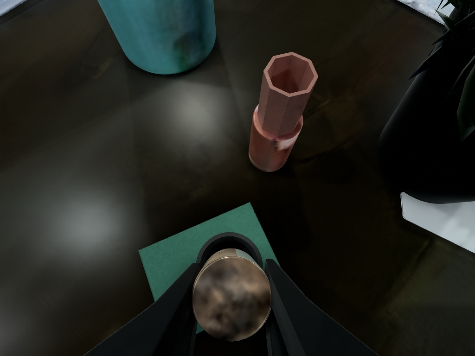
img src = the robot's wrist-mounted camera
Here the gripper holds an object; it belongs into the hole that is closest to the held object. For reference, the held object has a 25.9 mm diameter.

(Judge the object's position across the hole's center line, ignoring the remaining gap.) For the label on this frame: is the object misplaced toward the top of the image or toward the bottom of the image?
Bottom
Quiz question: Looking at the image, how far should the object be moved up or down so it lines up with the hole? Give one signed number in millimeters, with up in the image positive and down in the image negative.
+5.3 mm
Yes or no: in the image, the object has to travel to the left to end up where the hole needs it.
Yes
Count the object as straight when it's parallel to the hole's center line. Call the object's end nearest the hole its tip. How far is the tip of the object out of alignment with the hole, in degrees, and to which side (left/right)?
1.5 degrees, left
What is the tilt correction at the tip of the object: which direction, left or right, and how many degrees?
Right, 1.5°
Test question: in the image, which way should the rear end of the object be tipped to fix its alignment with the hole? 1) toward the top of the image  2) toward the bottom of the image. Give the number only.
1
